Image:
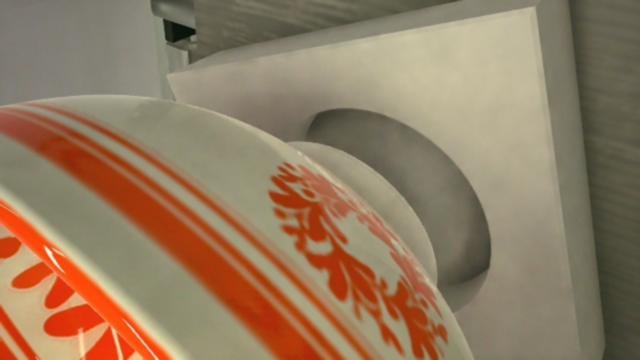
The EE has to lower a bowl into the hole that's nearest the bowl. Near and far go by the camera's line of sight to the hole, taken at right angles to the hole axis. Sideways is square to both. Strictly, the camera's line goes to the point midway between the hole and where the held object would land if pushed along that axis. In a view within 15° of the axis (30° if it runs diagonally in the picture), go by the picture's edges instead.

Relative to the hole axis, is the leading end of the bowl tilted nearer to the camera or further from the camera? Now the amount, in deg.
nearer, 6.2°
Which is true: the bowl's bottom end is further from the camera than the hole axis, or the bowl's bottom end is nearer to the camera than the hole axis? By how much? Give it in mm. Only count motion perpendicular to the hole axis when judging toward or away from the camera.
further, 5.9 mm
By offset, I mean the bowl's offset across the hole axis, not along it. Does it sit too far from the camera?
Yes.
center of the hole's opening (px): (369, 222)
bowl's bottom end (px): (339, 234)
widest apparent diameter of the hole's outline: 248 px
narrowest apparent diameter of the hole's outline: 175 px
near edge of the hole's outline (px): (441, 148)
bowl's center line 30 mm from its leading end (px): (250, 328)
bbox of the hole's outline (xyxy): [272, 109, 491, 320]
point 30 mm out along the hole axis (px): (289, 308)
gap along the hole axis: 3.2 mm
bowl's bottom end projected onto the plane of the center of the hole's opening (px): (347, 226)
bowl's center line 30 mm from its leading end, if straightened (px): (255, 321)
